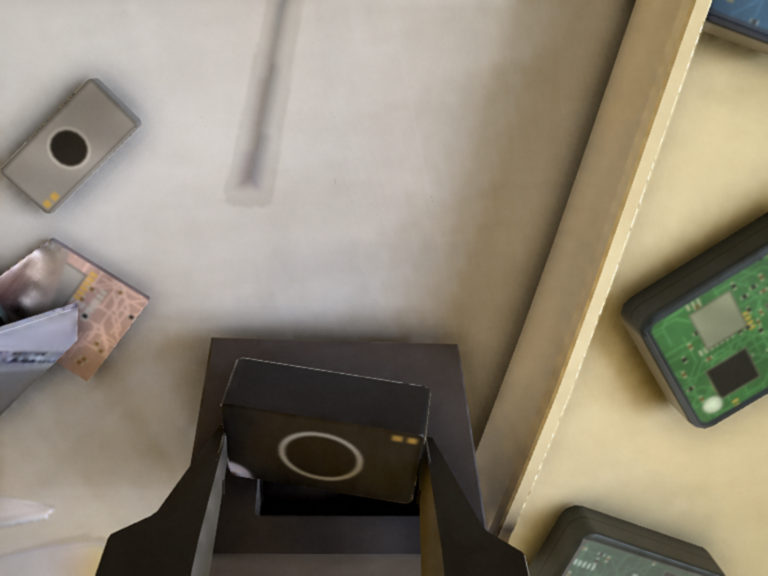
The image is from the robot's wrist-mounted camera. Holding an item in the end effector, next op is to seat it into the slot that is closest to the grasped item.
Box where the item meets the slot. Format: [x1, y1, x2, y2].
[90, 116, 550, 576]
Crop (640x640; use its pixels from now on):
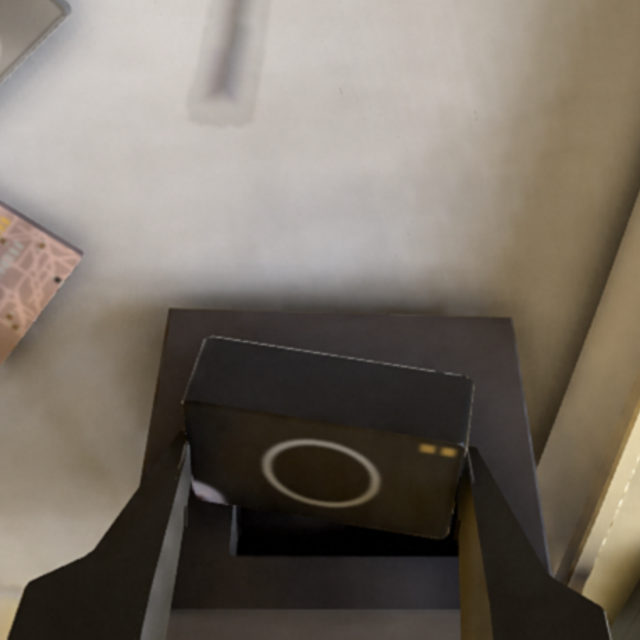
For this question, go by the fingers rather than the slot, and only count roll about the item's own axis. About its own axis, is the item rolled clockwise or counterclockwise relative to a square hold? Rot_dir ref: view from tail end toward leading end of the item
Clockwise
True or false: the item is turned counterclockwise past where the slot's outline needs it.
False
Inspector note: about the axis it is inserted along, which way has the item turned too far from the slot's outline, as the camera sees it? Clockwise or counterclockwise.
clockwise
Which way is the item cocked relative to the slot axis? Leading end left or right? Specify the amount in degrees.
0.2° right
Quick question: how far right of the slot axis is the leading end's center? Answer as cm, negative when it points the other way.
-0.49
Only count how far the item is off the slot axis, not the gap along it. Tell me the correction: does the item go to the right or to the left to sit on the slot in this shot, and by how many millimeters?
To the right, 4.9 millimeters
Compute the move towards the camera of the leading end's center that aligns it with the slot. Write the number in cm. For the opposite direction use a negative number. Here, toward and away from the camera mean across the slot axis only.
+0.03
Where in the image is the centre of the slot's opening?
[357, 520]
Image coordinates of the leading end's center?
[326, 487]
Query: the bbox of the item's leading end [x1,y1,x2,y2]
[192, 435, 454, 542]
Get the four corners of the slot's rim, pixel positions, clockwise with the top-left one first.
[235, 484], [476, 487], [484, 556], [228, 555]
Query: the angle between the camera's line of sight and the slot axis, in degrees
30.9
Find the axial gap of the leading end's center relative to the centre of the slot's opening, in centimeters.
0.77
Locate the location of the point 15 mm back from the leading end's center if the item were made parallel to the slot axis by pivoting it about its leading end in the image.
[330, 425]
